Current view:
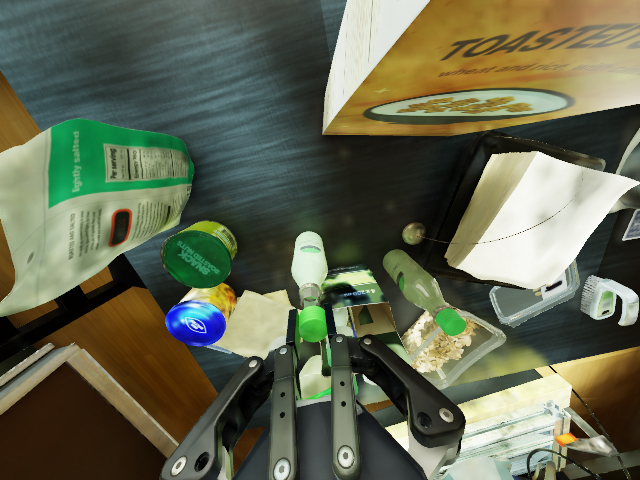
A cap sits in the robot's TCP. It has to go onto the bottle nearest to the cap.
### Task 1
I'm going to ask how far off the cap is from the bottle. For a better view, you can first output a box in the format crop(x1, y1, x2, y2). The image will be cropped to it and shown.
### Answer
crop(270, 250, 370, 350)
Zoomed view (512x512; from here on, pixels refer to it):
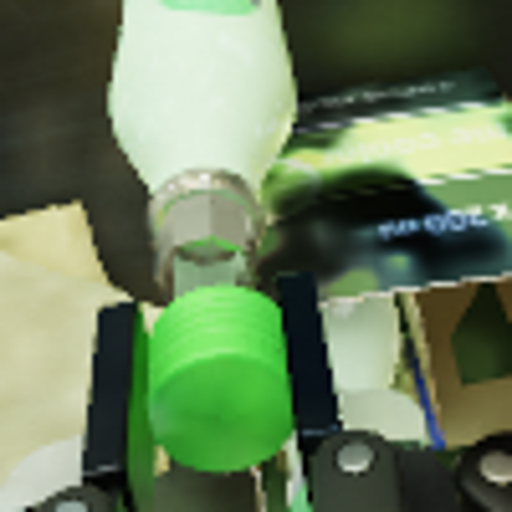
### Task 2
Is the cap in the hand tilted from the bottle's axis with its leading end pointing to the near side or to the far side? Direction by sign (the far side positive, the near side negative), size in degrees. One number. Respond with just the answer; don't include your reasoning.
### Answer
1
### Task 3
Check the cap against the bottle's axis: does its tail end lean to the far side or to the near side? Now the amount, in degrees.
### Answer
1° to the near side
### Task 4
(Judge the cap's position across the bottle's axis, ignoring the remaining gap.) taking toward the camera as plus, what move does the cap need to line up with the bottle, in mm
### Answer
-2.2 mm
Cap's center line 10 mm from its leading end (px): (222, 380)
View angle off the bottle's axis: 39°
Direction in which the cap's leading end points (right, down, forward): [-0.06, -0.34, 0.94]
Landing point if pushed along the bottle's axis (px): (218, 269)
